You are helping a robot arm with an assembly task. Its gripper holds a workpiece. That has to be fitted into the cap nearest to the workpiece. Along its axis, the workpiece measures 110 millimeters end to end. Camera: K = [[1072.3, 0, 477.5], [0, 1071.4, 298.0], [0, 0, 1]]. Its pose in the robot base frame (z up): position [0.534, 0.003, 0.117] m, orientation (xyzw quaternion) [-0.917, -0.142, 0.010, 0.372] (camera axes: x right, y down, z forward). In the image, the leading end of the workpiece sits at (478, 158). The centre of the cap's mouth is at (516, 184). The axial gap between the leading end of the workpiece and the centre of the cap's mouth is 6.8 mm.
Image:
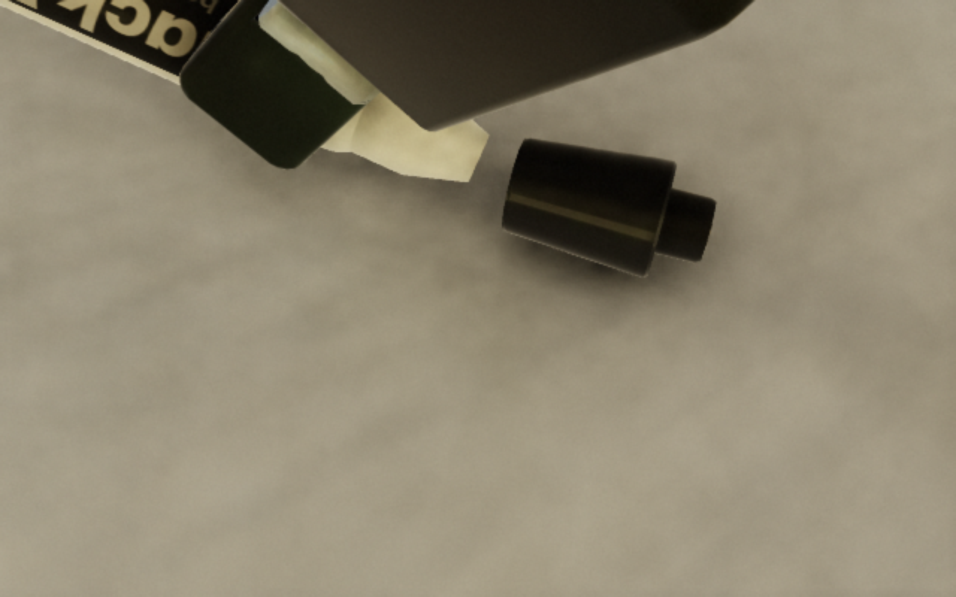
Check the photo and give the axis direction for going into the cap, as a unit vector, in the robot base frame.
[1.00, 0.00, 0.00]
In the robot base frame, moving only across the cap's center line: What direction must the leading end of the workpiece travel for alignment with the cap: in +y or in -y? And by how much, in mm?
1.9 mm -y
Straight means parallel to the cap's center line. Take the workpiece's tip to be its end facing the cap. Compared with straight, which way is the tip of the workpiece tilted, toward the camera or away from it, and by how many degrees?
Away from the camera, 9°
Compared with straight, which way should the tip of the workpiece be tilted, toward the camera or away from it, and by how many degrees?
Toward the camera, 9°
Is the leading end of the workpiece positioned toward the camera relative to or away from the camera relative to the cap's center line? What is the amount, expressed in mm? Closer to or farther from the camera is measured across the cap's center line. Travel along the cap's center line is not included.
0.4 mm away
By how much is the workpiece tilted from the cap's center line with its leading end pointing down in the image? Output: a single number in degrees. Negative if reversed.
11
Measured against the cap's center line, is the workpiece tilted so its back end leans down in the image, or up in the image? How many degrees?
11° up
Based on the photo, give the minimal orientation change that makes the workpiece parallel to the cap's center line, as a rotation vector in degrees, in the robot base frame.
[0, -14, 0]
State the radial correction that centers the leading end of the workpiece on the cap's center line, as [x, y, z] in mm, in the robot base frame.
[0.0, -1.9, -1.6]
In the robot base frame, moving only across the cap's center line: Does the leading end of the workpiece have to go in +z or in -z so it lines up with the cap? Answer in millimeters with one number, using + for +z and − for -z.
-1.6
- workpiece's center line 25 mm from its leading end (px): (332, 91)
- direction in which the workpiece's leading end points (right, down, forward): [0.91, 0.41, 0.05]
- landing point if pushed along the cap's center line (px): (521, 169)
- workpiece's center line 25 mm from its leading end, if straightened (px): (328, 122)
